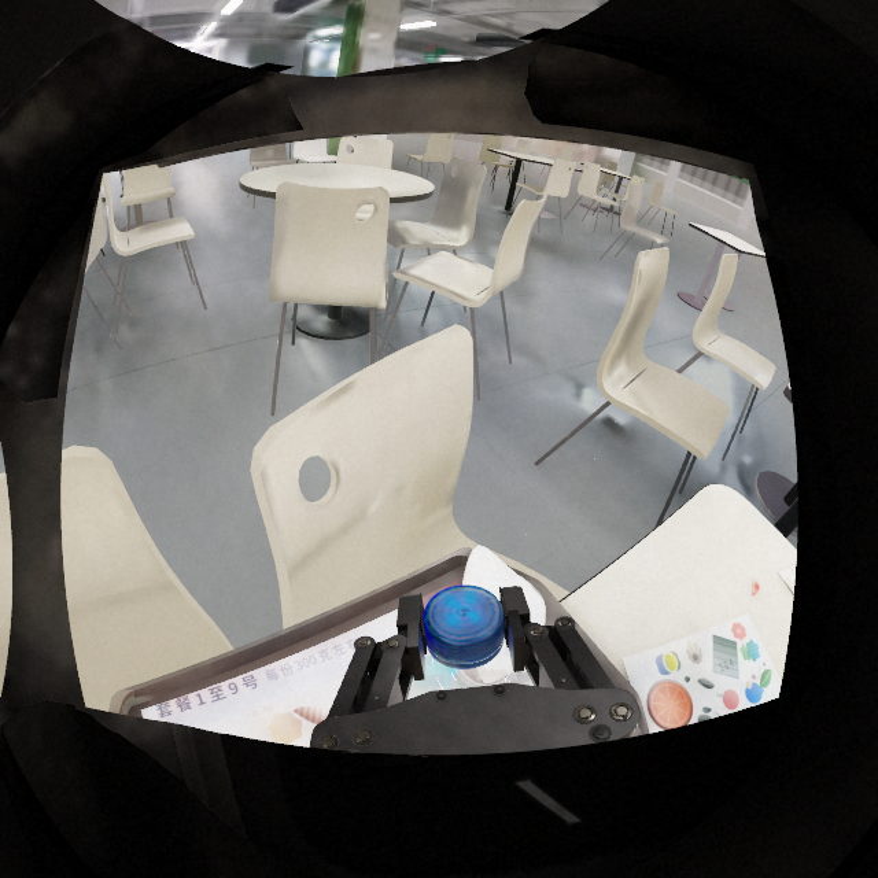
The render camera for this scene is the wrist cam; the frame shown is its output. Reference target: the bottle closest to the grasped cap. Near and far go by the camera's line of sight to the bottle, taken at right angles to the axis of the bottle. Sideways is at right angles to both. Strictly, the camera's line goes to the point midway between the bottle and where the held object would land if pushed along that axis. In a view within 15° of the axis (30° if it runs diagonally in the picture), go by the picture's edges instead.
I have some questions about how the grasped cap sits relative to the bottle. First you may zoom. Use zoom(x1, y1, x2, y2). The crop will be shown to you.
zoom(380, 520, 610, 750)
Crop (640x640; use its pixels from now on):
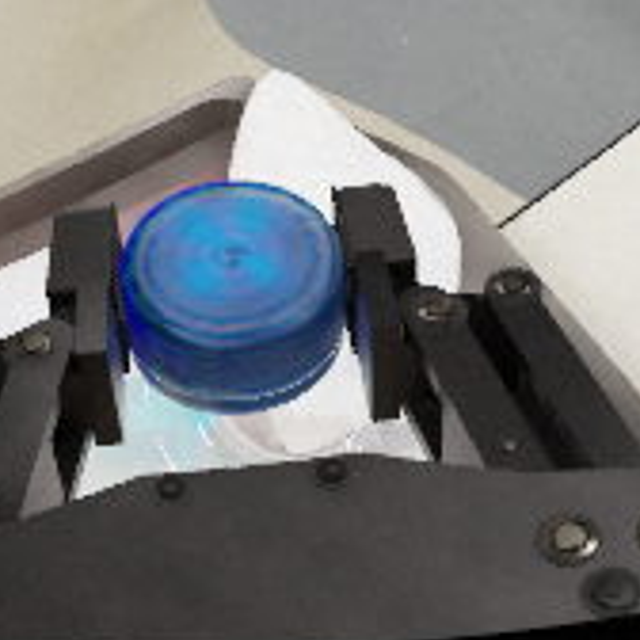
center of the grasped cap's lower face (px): (236, 328)
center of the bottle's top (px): (321, 350)
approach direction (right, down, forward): [-0.16, 0.73, 0.67]
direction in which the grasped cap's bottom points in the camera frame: [0.08, 0.88, 0.47]
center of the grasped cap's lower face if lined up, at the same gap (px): (345, 318)
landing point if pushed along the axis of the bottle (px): (217, 360)
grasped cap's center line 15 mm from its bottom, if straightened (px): (259, 288)
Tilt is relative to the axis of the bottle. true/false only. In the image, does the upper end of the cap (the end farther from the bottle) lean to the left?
true
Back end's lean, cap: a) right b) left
b
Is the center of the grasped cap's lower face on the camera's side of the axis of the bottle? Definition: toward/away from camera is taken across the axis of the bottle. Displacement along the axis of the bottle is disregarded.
yes
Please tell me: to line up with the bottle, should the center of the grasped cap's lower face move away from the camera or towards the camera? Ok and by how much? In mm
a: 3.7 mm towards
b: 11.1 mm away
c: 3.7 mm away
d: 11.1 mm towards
b
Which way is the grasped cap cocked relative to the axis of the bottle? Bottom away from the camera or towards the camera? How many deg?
towards, 5 degrees
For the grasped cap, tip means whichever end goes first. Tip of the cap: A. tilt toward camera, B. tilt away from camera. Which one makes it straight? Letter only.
B
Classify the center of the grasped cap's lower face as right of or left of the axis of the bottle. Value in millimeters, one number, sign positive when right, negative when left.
-12.7
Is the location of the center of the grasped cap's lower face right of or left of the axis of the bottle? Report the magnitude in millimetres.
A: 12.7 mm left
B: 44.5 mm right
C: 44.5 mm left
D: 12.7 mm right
A
